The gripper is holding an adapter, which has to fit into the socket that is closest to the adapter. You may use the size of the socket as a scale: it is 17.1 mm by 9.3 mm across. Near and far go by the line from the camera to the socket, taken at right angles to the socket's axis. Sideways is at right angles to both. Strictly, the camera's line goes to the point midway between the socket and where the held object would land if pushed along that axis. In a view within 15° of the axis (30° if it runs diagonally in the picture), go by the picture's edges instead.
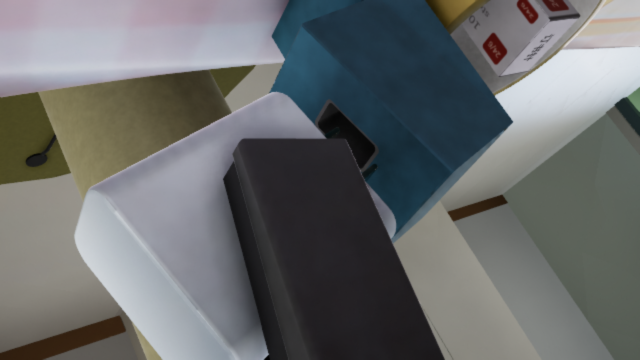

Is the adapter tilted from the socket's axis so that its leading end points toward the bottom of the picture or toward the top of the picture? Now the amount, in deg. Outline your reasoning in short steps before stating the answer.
Leading end at (353, 153)
50 mm back along its center line: (205, 254)
If it were straight, that would be at (203, 249)
The difference has a component of 4.7 px toward the bottom of the picture
At about 5.07 px/mm, that's 4.7 / 5.07 = 0.9 mm
Its rear end leans asin(0.9 / 50) = 1° that way, so its leading end points toward the top of the picture
=> 1° up

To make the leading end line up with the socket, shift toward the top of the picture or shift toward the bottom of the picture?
up

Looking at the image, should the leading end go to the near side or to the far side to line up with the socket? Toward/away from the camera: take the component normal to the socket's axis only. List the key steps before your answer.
Leading end at (353, 153), socket at (345, 136)
Gap along the axis ≈ 2.8 mm
Pushed straight in, it lands at (360, 148)
Its miss has a component of 5.4 px to the near side
Scale that way ≈ 2.82 px/mm
Offset = 5.4 / 2.82 = 1.9 mm
=> far side
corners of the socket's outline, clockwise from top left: (330, 101), (377, 148), (361, 170), (316, 124)
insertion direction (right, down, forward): [0.63, -0.41, 0.66]
